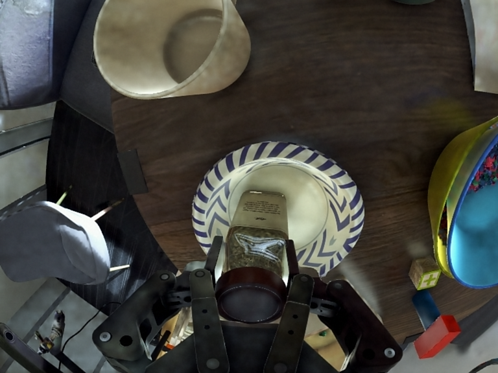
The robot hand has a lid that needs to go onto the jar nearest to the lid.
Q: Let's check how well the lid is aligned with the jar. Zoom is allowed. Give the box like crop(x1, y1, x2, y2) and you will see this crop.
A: crop(180, 200, 300, 320)
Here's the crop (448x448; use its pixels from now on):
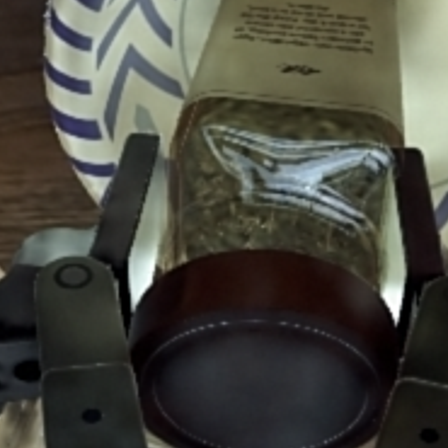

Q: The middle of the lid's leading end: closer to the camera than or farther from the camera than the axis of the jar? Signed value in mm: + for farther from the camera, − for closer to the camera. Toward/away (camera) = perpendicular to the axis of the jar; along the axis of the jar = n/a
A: -0.5

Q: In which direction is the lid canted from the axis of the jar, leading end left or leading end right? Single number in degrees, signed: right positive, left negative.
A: -4
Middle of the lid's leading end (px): (263, 339)
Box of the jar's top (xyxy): [156, 232, 377, 384]
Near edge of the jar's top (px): (278, 233)
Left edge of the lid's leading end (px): (130, 324)
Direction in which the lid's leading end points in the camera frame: [0.05, -0.43, 0.90]
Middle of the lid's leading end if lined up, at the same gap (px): (261, 341)
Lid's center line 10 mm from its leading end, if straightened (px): (256, 385)
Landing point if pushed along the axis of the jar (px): (267, 313)
